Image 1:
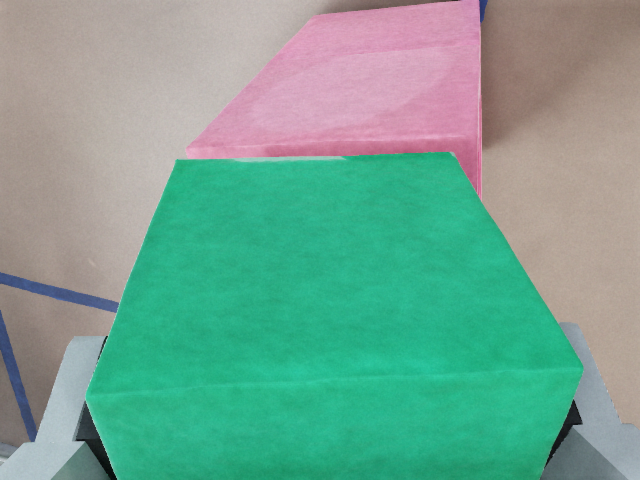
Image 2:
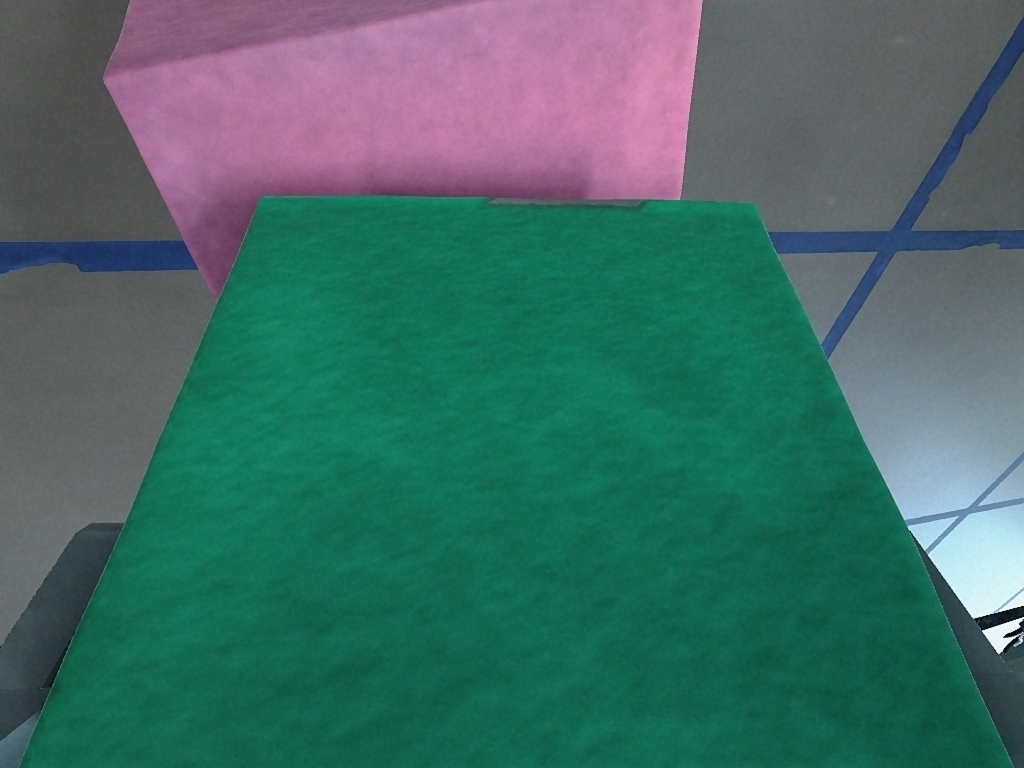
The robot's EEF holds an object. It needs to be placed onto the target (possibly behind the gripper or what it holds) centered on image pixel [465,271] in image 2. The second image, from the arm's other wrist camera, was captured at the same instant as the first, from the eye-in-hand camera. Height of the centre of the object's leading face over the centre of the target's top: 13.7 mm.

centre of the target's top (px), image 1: (338, 267)
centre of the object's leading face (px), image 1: (317, 277)
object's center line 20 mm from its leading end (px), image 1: (318, 353)
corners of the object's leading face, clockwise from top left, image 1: (172, 157), (455, 151), (427, 369), (211, 374)
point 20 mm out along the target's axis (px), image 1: (317, 331)
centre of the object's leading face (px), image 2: (505, 391)
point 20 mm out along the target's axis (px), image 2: (512, 382)
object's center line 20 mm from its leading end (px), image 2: (513, 539)
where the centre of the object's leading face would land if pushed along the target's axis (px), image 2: (476, 319)
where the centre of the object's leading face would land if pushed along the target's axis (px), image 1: (332, 237)

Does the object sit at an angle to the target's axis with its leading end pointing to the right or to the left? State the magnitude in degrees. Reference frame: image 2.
14 degrees right

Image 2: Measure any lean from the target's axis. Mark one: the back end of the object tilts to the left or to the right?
left

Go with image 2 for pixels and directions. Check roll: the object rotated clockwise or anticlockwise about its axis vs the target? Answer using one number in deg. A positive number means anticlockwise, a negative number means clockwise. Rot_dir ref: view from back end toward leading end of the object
-7

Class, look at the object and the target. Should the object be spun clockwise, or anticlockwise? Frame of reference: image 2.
anticlockwise

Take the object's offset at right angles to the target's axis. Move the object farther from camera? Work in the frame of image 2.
No

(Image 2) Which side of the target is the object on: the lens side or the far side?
the far side

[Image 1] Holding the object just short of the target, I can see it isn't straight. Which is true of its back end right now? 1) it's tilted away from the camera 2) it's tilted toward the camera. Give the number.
2

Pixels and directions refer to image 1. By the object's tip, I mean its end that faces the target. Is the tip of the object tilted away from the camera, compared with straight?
Yes

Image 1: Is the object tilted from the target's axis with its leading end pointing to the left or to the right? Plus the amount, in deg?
13 degrees left
